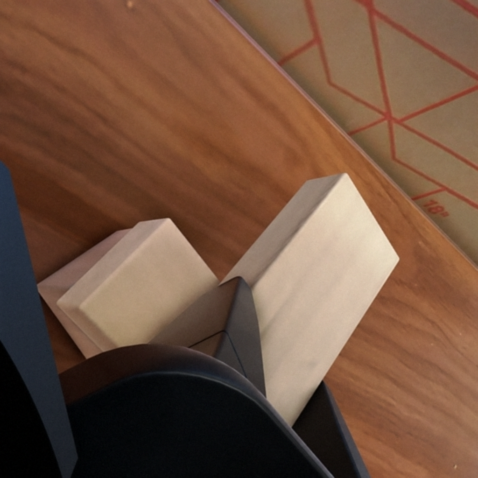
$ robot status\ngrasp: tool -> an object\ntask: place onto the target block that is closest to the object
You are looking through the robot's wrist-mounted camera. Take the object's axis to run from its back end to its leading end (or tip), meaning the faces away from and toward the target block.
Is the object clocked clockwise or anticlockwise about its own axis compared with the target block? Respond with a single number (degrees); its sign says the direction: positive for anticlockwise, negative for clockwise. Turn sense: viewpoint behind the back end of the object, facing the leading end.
1

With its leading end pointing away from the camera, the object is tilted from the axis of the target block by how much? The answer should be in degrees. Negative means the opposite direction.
0

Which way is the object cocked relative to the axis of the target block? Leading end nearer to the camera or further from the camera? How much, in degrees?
0°

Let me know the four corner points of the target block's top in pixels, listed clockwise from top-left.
(75, 306), (170, 214), (242, 306), (164, 401)

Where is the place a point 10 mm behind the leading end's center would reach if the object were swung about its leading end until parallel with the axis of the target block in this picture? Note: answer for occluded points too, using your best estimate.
(264, 352)

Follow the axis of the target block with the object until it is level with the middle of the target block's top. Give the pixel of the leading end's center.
(228, 344)

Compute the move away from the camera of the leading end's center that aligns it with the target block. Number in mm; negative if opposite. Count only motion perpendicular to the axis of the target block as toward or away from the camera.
-18.1

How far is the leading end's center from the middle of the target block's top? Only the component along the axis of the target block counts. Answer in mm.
4.0 mm

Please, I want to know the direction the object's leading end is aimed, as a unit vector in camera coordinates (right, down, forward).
[-0.59, 0.04, 0.81]

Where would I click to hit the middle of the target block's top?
(167, 306)

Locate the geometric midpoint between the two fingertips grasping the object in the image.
(259, 338)

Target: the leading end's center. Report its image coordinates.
(237, 346)

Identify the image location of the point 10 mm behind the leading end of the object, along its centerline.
(264, 352)
